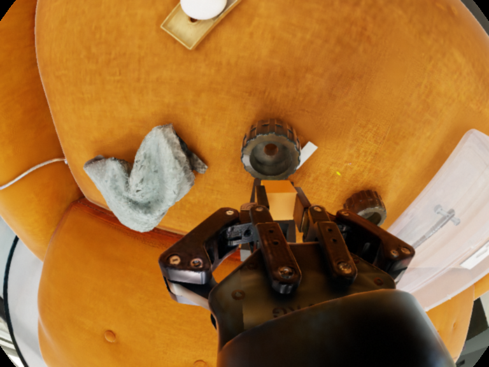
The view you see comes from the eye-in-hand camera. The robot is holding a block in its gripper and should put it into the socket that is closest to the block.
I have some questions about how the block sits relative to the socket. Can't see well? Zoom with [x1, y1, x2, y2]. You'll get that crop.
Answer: [220, 170, 320, 270]
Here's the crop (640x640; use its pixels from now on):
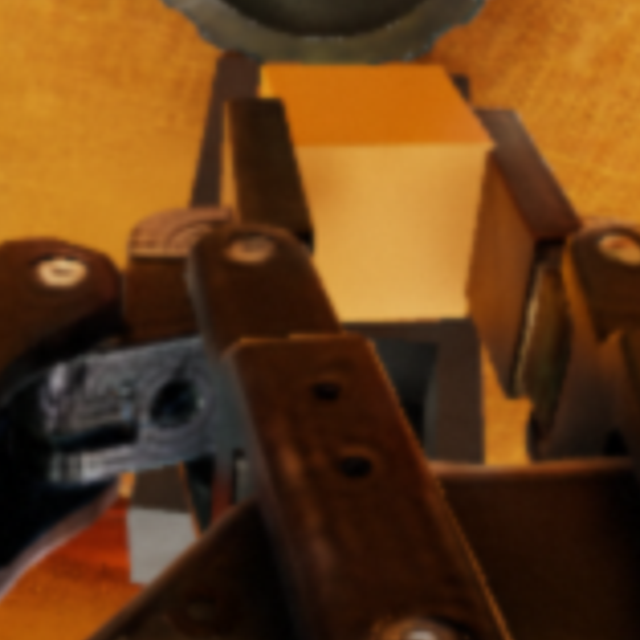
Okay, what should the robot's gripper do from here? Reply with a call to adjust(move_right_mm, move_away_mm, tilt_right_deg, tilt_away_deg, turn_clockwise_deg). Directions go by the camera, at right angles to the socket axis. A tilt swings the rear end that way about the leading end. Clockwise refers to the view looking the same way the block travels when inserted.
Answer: adjust(0.7, -6.0, 1, -15, 13)
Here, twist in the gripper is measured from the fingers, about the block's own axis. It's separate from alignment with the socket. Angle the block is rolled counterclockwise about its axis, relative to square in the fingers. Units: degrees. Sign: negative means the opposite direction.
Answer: 4
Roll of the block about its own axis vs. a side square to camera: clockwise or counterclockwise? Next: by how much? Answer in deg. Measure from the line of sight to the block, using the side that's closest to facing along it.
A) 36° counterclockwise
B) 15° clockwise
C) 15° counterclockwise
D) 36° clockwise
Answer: C
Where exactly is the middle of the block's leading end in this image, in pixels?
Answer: [353, 271]
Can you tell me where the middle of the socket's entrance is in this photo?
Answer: [339, 409]
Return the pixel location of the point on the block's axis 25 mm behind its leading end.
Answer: [372, 103]
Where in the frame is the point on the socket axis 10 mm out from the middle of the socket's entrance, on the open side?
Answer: [345, 366]
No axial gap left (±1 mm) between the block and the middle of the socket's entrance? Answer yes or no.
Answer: no
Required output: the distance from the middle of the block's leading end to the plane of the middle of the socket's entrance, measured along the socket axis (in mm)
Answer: 23.1 mm
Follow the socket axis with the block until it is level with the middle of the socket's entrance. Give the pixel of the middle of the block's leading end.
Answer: [338, 378]
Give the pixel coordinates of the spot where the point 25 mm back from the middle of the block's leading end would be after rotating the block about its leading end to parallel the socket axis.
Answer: [371, 130]
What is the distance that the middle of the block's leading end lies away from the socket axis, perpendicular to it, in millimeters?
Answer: 6.0 mm
